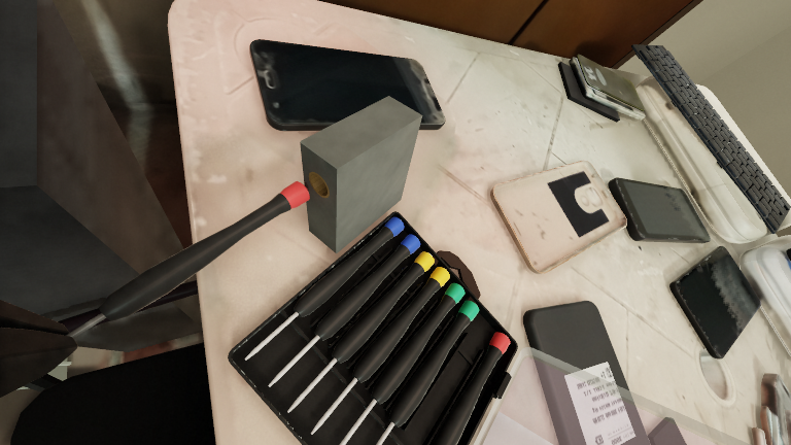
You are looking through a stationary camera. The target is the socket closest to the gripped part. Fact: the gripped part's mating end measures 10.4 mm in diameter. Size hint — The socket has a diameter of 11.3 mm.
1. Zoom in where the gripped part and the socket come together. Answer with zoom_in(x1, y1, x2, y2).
zoom_in(220, 150, 350, 280)
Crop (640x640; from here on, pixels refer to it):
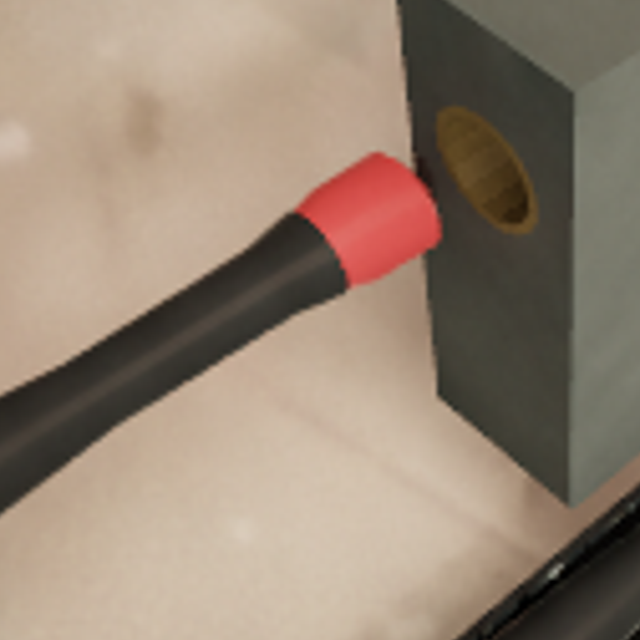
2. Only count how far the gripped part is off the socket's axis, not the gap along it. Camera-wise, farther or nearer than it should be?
Farther
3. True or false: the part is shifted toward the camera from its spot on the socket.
False
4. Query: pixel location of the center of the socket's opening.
[486, 171]
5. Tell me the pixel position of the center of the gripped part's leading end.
[409, 194]
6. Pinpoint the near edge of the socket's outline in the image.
[511, 156]
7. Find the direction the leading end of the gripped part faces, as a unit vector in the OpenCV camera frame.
[0.62, -0.55, 0.56]
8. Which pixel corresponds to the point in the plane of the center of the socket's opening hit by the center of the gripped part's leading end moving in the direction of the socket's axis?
[437, 176]
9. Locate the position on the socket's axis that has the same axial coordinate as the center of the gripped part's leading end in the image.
[457, 190]
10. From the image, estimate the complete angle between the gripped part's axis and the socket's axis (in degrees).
0
